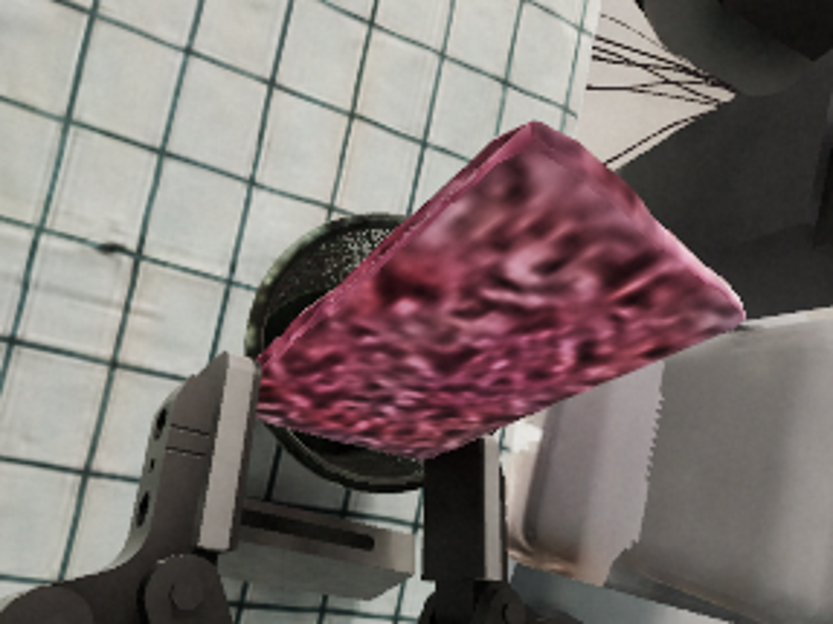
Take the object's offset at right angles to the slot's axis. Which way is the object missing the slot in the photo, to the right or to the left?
It's missing it to the left.
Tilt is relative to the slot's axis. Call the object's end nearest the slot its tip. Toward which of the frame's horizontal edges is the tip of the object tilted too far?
Toward the top edge
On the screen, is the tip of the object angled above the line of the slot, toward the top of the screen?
Yes
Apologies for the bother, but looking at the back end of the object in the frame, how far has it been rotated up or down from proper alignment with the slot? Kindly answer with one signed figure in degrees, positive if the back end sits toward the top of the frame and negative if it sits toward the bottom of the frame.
-7°
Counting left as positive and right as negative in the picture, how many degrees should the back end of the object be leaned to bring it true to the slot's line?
10°
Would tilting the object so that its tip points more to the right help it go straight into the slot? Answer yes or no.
yes
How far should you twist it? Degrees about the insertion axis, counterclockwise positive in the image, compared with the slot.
-7
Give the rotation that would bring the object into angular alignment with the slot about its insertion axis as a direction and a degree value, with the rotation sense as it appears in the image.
clockwise 7 deg
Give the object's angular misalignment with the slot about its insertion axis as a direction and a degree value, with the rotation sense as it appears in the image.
anticlockwise 7 deg
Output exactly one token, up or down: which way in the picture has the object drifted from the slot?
down
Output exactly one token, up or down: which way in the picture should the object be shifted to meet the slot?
up
